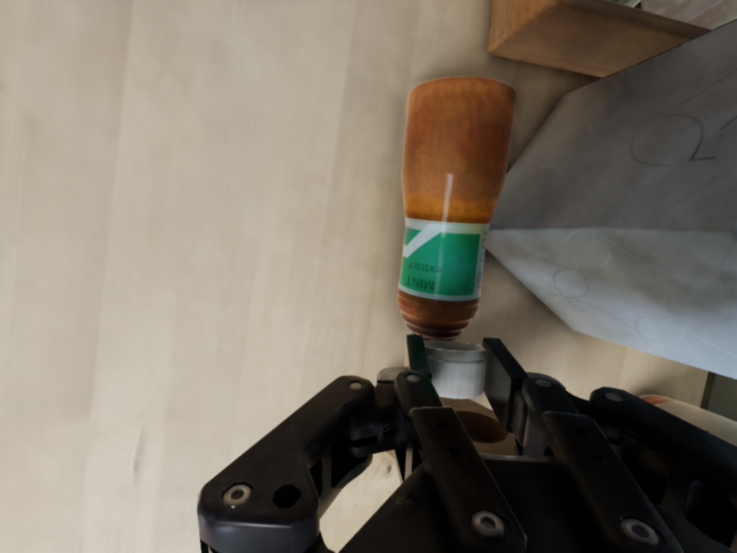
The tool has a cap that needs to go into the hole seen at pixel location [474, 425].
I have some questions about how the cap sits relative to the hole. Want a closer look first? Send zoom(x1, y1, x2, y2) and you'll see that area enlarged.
zoom(320, 300, 550, 530)
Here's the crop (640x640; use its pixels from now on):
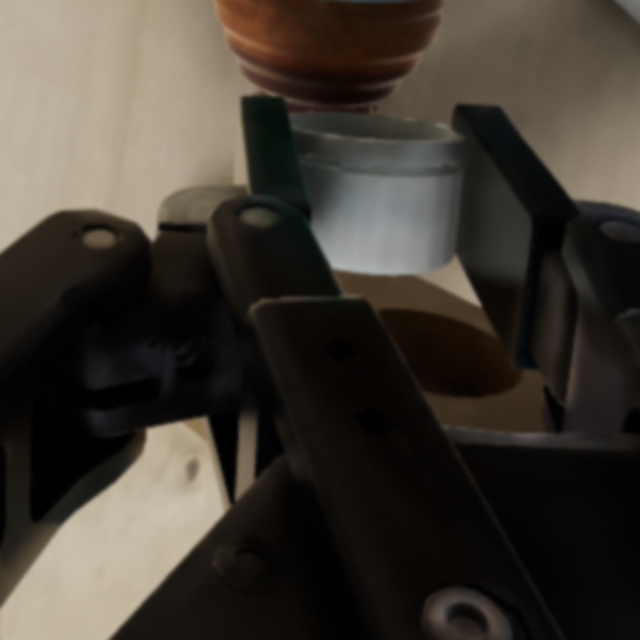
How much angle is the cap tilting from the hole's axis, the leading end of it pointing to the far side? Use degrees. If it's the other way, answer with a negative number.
-7
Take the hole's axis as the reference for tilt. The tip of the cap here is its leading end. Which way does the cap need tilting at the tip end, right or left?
Left
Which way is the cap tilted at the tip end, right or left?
Right
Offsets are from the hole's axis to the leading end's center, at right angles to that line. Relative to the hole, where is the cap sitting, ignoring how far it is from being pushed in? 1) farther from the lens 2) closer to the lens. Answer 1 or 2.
2
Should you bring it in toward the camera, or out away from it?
Out away from it
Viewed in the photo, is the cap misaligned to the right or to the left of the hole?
Left
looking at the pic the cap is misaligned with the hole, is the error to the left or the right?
to the left
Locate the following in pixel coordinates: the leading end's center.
(361, 252)
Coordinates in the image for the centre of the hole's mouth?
(430, 349)
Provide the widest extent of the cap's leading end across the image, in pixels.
184 px
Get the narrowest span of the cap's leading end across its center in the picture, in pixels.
47 px
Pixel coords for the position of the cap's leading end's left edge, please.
(272, 241)
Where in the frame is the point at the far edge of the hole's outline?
(431, 312)
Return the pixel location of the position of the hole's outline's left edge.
(342, 331)
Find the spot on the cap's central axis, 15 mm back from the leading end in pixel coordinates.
(365, 155)
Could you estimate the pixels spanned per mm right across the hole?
6.1
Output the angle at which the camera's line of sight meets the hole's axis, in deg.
65°
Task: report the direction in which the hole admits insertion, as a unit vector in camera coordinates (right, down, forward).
[-0.08, 0.99, 0.10]
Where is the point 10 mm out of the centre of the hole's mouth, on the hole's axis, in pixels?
(436, 294)
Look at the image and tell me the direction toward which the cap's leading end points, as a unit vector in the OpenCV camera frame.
[-0.05, 1.00, -0.03]
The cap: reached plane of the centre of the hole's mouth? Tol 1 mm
no
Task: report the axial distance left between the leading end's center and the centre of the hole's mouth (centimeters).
2.27 cm
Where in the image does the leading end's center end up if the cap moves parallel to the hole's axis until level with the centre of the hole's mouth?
(347, 390)
